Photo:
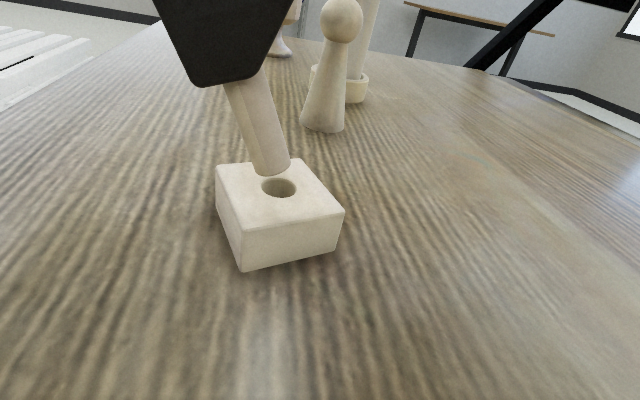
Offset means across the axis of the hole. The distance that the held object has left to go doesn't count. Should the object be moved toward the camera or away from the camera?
away from the camera

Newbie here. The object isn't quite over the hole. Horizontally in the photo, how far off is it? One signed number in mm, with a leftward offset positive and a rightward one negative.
+2 mm

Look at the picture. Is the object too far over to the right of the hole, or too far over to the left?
left

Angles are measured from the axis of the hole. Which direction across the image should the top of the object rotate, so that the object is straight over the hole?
Right

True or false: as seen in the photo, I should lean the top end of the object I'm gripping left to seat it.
False

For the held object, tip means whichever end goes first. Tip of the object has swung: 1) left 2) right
2
